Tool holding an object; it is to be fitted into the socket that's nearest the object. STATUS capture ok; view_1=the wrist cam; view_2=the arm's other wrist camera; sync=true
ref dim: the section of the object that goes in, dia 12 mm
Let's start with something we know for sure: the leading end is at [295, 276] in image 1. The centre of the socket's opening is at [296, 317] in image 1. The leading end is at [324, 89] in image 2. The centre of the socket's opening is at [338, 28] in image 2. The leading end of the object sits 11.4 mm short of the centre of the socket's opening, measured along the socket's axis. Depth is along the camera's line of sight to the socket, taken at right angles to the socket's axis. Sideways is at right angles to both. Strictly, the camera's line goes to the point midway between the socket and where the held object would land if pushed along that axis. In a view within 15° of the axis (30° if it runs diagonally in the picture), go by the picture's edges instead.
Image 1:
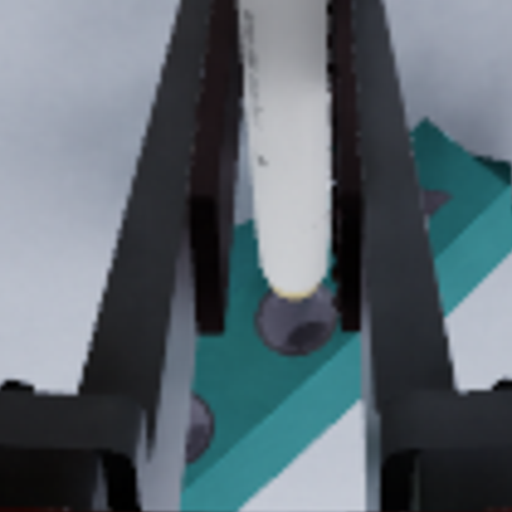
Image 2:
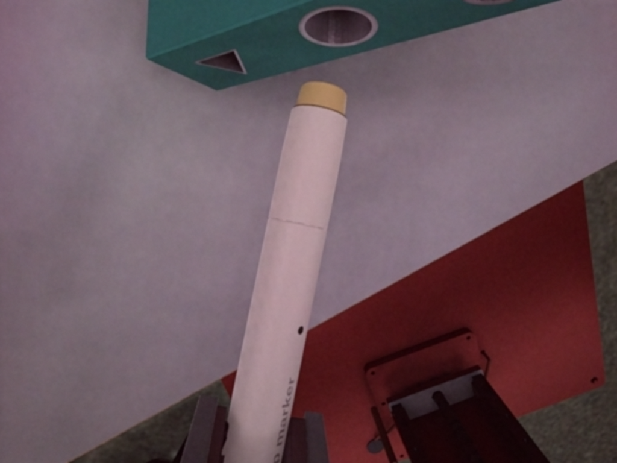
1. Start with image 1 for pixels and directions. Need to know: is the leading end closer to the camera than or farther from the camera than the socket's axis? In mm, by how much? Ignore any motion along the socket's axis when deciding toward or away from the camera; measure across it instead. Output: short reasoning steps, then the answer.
Image 1: leading end at [295, 276], socket at [296, 317]
Image 2: leading end at [324, 89], socket at [338, 28]
Let g be the gap along the axis, d the offset away from image 1's camera, and s the offset to the right in image 1
s ≈ 3.1 mm
In image 1 it looks 6.6 mm out along the axis: 0.39 g + 0.92 d - 0.01 s = 6.6
In image 2 it looks 11.5 mm out along the axis: 0.88 g + 0.46 d + 0.11 s = 11.5
Solving: g = 11.5 mm, d = 2.4 mm
Answer: 2.4 mm farther
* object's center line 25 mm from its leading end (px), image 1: [292, 209]
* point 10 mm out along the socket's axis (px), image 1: [286, 298]
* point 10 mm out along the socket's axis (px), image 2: [337, 77]
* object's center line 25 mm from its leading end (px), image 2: [300, 209]
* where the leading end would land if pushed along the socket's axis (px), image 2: [325, 35]
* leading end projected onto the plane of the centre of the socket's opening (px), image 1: [306, 299]

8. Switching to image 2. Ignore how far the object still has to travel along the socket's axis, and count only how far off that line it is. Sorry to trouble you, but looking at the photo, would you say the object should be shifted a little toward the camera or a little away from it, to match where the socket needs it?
toward

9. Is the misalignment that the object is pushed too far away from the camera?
Yes
